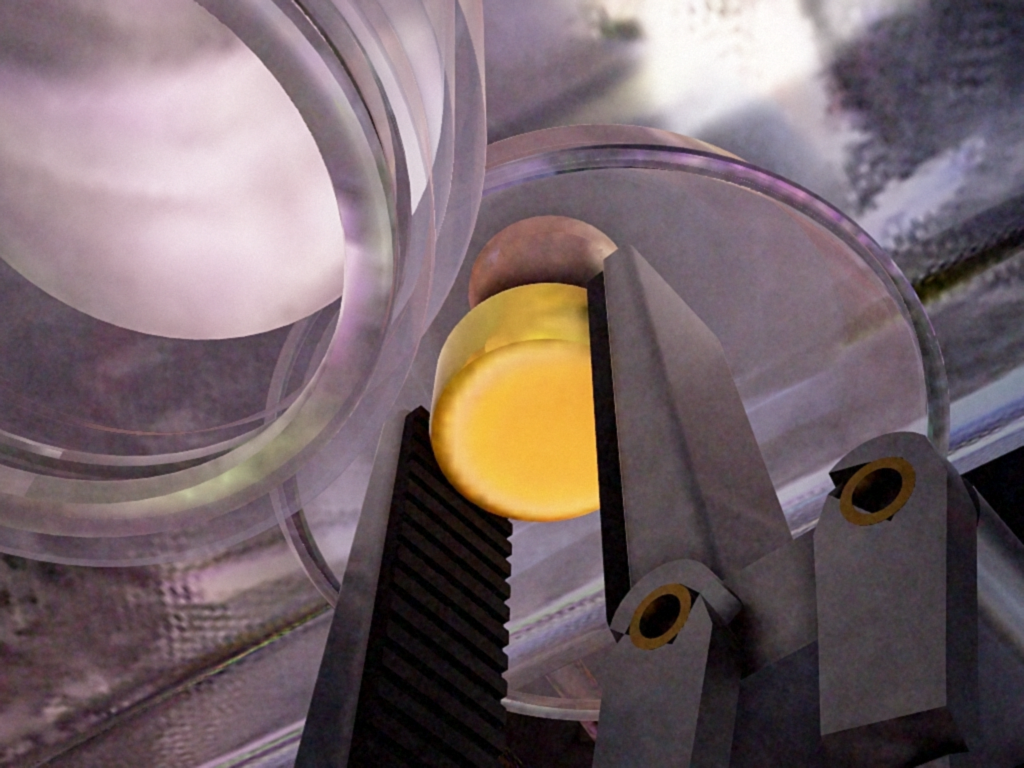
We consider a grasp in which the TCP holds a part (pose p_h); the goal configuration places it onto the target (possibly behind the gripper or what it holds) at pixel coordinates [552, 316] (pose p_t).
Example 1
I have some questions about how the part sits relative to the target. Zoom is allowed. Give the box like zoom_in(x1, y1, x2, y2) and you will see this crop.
zoom_in(370, 210, 680, 520)
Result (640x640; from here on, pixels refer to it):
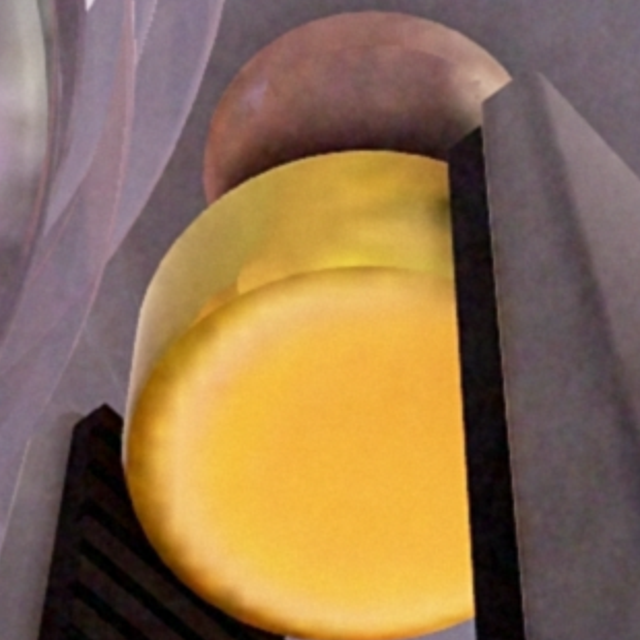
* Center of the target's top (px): [375, 220]
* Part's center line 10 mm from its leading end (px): [365, 430]
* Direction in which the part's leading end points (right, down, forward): [-0.02, -0.58, 0.82]
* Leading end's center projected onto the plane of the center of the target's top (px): [356, 307]
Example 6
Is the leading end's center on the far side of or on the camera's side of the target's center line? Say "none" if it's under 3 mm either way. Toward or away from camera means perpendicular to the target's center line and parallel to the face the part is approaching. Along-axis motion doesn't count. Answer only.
Far side
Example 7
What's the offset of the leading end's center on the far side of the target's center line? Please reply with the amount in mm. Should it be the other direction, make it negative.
7
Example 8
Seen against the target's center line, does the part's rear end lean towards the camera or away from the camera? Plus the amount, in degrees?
6 degrees away
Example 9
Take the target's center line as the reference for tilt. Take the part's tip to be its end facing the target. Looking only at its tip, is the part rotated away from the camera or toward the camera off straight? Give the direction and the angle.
Toward the camera, 6°
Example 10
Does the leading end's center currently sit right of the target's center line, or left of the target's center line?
Left
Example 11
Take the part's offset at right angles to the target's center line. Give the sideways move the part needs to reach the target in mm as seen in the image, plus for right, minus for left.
+2 mm
